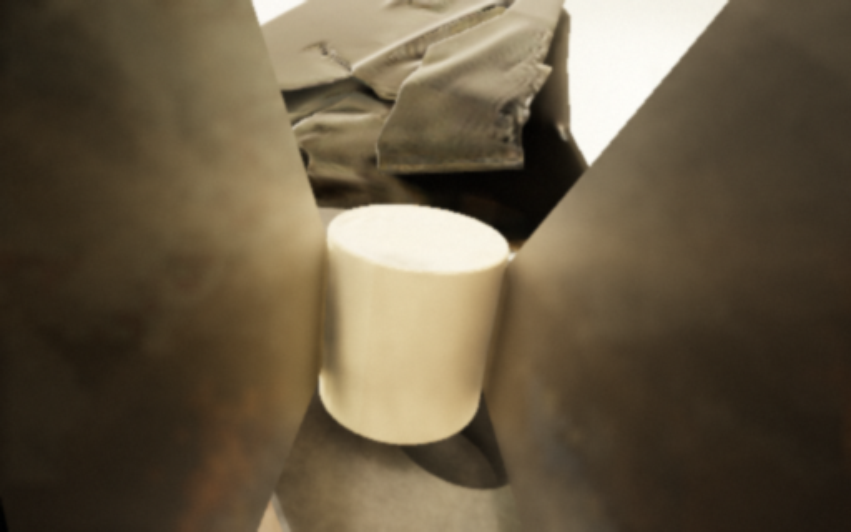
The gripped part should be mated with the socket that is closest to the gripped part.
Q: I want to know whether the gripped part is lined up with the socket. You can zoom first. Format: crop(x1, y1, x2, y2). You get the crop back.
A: crop(170, 42, 660, 532)
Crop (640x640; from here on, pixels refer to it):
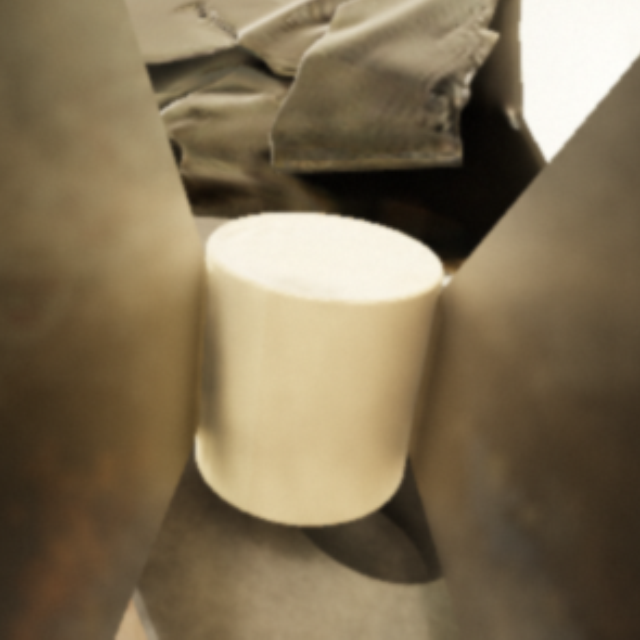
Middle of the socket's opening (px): (375, 498)
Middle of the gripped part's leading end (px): (300, 454)
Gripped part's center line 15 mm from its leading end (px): (312, 357)
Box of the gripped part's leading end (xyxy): [195, 397, 402, 528]
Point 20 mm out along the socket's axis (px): (430, 388)
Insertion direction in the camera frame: [-0.33, 0.84, 0.43]
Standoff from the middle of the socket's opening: 5 mm
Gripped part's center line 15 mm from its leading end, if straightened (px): (338, 365)
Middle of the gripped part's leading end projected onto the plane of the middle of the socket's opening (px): (288, 481)

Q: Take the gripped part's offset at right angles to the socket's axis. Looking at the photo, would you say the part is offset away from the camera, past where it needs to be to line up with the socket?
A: No

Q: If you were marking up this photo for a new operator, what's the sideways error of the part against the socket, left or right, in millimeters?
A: Left, 12 mm

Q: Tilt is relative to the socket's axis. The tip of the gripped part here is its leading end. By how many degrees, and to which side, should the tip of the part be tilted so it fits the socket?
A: 13° to the left
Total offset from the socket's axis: 13 mm
